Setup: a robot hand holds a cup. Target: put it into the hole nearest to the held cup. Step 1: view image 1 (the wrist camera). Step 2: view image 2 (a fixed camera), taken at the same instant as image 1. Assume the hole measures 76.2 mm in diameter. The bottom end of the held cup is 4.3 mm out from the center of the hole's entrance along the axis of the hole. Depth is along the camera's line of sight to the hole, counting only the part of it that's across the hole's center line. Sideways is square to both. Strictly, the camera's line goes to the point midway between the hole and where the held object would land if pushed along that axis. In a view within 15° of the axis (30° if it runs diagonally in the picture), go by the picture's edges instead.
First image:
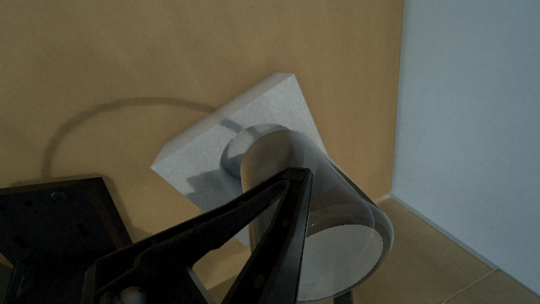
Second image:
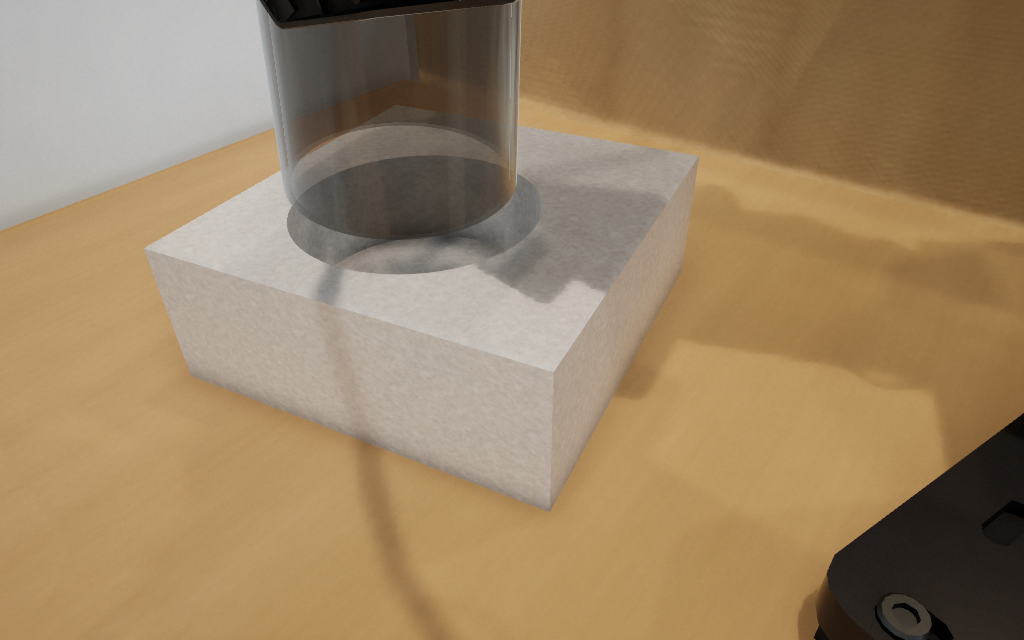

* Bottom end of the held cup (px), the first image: (281, 168)
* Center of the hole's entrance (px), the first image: (264, 165)
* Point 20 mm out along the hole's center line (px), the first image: (271, 178)
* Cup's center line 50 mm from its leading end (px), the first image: (301, 209)
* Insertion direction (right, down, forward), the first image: [-0.29, -0.41, 0.86]
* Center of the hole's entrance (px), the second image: (416, 206)
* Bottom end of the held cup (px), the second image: (402, 174)
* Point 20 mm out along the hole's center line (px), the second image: (409, 143)
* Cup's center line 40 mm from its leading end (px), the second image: (394, 46)
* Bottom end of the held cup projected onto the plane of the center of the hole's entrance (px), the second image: (403, 186)
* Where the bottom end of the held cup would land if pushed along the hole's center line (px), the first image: (280, 166)
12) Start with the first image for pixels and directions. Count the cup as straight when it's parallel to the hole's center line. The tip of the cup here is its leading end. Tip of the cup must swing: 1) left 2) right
1
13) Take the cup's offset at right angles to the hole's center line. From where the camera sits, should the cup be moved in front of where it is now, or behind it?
in front
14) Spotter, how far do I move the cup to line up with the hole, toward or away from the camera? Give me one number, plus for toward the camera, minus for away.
+10 mm
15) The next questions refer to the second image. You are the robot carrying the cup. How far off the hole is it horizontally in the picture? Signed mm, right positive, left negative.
-3 mm
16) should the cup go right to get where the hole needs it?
yes
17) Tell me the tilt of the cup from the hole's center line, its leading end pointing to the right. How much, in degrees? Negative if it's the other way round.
-3
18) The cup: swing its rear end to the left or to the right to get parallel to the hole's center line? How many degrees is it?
Left, 3 degrees
